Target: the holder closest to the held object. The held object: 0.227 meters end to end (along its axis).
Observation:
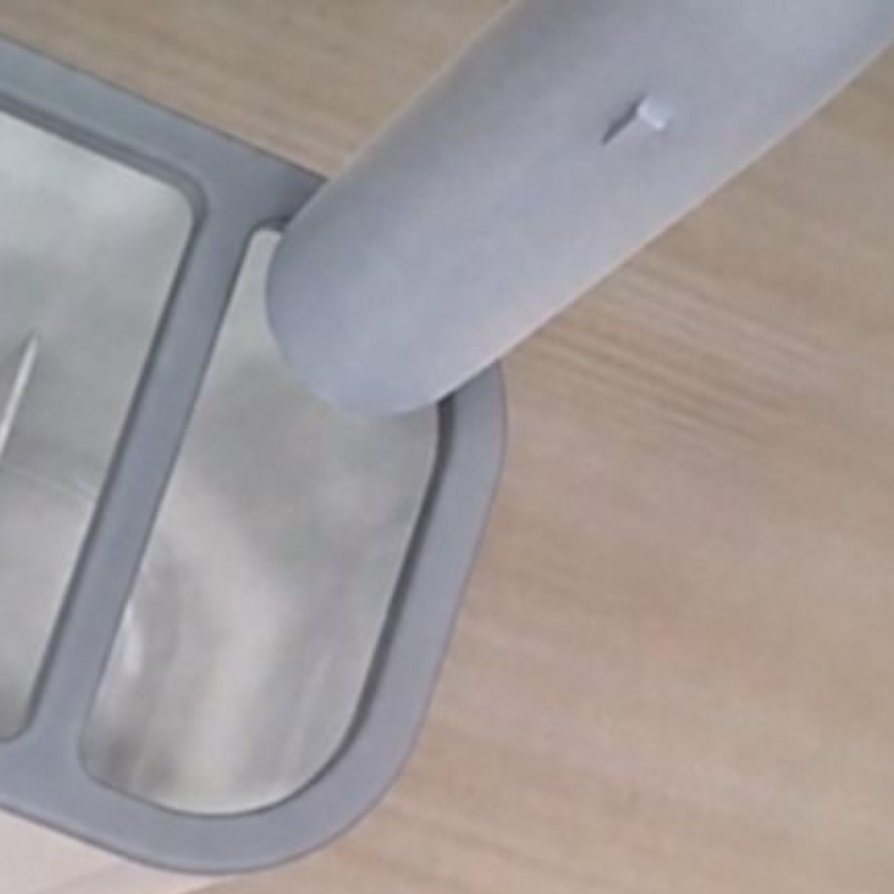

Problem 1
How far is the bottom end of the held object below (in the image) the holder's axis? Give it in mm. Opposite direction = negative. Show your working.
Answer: Leading end at [372, 304], holder at [291, 532]
Gap along the axis ≈ 5.4 mm
Pushed straight in, it lands at [355, 317]
Its miss has a component of 220.4 px up in the image
Scale that way ≈ 9.16 px/mm
Offset = 220.4 / 9.16 = 24.1 mm
=> -24.1
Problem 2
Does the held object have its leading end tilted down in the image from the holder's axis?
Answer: no
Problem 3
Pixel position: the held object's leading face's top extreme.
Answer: [373, 192]
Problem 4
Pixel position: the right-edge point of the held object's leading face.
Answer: [482, 312]
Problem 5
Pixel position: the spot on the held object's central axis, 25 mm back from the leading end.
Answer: [438, 247]
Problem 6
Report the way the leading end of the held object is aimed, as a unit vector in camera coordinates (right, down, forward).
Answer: [-0.25, 0.15, 0.96]
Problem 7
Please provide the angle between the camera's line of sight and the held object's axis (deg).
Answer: 20
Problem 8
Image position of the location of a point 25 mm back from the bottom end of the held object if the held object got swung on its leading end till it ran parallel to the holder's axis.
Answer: [456, 240]
